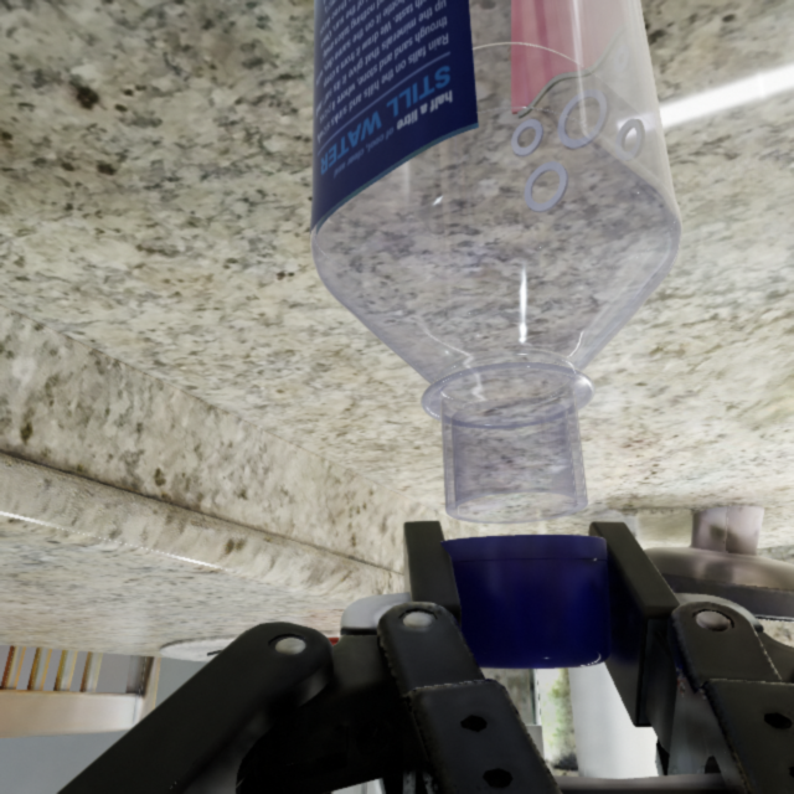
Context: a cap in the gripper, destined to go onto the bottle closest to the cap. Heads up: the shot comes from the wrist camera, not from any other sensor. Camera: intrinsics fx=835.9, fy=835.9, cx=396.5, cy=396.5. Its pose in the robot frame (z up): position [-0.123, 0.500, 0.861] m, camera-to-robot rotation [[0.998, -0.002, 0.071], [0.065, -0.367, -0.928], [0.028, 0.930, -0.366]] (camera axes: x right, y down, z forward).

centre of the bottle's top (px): [516, 507]
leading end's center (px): [520, 541]
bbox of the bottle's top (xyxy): [446, 489, 588, 523]
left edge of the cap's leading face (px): [437, 543]
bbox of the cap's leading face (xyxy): [437, 534, 605, 547]
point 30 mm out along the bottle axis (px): [530, 685]
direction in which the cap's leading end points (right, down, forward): [-0.01, -0.97, 0.24]
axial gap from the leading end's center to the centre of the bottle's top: 4.0 mm
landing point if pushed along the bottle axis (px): [518, 520]
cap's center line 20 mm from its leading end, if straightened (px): [529, 652]
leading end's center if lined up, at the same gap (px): [518, 529]
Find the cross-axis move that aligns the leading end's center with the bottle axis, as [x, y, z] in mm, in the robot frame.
[-2.4, 9.8, 0.0]
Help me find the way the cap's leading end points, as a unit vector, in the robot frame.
[0.01, 0.13, -0.99]
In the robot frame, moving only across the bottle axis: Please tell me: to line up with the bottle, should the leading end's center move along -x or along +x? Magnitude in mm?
-x, 2.4 mm
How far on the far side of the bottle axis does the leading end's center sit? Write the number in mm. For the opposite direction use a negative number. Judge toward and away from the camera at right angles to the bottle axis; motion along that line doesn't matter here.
+10.1
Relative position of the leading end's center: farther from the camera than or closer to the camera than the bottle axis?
farther
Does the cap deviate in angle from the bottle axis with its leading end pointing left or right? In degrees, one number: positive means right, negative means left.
+2
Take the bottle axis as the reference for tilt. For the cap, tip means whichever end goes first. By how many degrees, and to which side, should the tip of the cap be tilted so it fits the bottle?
2° to the left
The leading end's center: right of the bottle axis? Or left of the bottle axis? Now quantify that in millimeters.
right, 0.3 mm
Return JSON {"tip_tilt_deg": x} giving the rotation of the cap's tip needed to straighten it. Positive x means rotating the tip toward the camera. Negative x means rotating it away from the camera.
{"tip_tilt_deg": -7}
